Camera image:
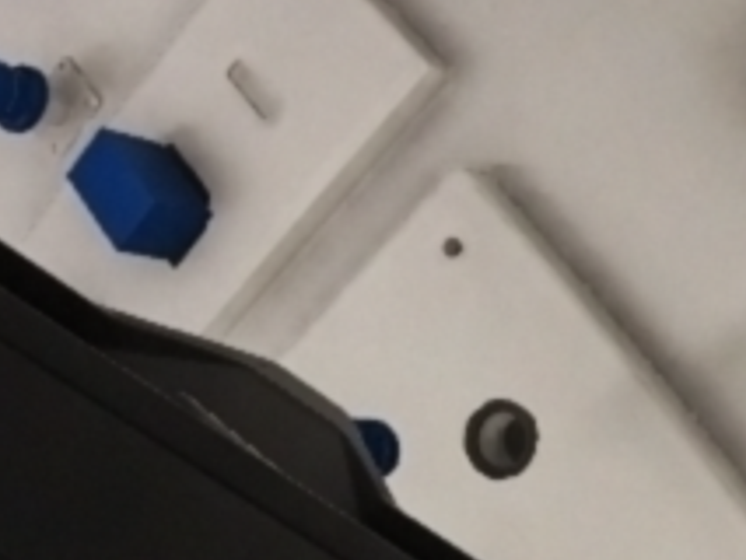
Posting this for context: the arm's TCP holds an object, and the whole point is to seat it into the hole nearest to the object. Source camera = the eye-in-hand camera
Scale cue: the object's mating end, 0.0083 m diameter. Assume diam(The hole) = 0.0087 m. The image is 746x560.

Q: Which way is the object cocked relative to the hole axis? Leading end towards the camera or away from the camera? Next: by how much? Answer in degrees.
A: Hard to tell from this view: probably between 5° towards and 30° away. I'd look again from closer, or from another side.
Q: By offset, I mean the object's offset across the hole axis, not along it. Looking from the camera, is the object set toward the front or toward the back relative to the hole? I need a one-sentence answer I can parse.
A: It is set toward the front.
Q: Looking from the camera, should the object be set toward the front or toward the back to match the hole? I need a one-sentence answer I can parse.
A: It should be set toward the back.
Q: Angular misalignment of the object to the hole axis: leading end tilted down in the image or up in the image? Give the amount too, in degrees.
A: Unclear from this view: probably between 7° up and 28° down. I'd look again from closer, or from another side.
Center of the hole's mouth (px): (500, 439)
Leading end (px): (371, 450)
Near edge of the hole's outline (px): (525, 439)
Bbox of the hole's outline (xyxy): [475, 411, 525, 467]
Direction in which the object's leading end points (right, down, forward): [0.51, -0.05, 0.86]
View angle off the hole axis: 27°
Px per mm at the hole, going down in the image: 6.4
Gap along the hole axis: 40.0 mm
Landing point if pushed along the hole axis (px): (509, 449)
